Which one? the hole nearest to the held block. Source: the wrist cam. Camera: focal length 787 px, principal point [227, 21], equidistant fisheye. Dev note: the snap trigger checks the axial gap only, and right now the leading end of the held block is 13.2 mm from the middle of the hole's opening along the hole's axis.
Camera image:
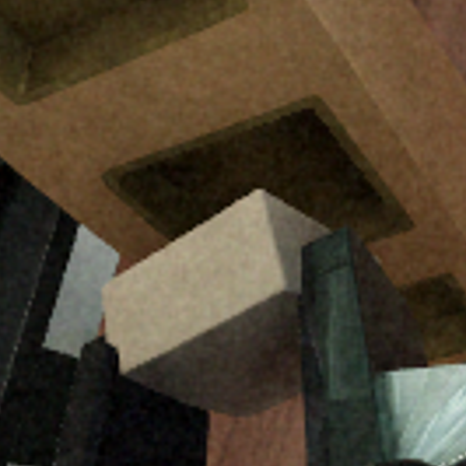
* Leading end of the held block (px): [241, 274]
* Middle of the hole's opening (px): [261, 205]
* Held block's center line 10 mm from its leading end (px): [254, 335]
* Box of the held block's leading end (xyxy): [93, 184, 381, 340]
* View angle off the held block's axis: 60°
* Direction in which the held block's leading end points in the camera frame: [-0.16, -0.64, 0.75]
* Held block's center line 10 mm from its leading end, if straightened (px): [239, 337]
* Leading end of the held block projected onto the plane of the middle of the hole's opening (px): [244, 199]
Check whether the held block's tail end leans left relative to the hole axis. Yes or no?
No
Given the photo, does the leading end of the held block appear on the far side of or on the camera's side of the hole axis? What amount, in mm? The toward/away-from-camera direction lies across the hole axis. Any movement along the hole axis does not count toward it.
Camera's side, 1.4 mm
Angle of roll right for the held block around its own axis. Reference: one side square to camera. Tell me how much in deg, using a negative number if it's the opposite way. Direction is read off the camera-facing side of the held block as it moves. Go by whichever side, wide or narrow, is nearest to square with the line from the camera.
-34
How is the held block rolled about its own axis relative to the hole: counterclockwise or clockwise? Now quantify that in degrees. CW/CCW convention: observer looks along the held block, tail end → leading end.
Counterclockwise, 9°
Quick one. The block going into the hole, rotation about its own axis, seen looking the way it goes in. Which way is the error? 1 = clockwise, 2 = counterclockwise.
2
